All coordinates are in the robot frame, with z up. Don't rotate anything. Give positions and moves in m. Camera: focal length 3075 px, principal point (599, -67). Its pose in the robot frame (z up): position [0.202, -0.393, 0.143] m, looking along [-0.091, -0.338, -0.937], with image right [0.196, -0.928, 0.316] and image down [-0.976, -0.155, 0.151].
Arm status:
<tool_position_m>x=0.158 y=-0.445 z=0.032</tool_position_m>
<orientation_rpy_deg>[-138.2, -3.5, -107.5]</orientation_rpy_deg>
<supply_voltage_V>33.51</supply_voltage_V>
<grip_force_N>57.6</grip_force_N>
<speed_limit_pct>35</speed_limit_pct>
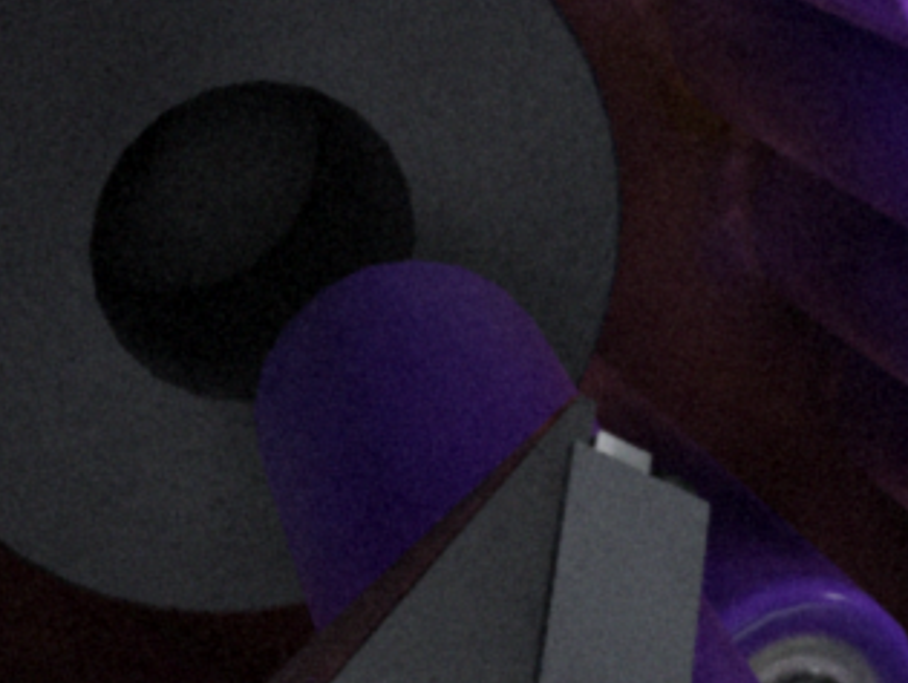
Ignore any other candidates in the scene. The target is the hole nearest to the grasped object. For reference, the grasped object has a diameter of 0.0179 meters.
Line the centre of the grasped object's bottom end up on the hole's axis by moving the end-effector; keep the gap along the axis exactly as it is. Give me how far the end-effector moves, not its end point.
x=0.005 y=0.007 z=0.000
